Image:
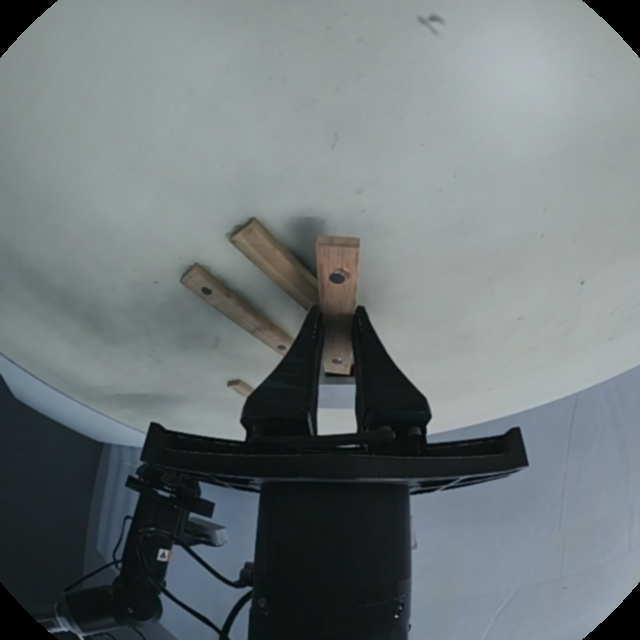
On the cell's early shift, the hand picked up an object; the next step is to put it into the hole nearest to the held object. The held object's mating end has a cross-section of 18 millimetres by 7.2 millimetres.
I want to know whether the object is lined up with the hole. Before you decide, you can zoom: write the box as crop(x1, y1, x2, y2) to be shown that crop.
crop(300, 320, 400, 420)
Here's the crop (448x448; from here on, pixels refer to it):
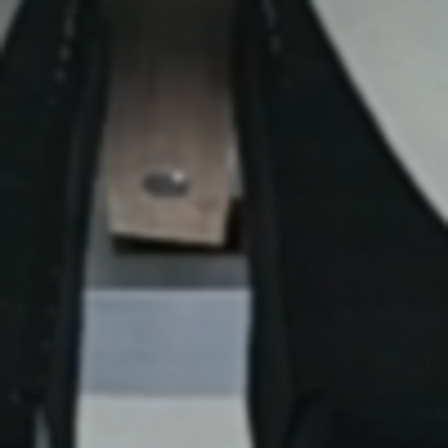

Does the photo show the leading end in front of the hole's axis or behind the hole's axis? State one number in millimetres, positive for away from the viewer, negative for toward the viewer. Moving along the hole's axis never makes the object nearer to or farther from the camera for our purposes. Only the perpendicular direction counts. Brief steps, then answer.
Leading end at [168, 218], hole at [187, 226]
Gap along the axis ≈ 6.7 mm
Pushed straight in, it lands at [167, 237]
Its miss has a component of 11.8 px toward the viewer
Scale that way ≈ 5.49 px/mm
Offset = 11.8 / 5.49 = 2.1 mm
Answer: -2.1

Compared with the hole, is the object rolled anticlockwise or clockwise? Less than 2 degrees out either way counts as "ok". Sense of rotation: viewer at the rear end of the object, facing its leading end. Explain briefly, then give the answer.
Across its leading end, its midline runs from [112, 212] to [224, 224]
Matched to the hole, that would run from [111, 218] to [224, 218]
So it's rolled about 7° clockwise
Answer: clockwise
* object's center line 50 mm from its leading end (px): [168, 30]
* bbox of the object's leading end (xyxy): [108, 192, 227, 245]
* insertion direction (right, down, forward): [0.04, 0.61, 0.79]
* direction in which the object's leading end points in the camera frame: [0.05, 0.61, 0.79]
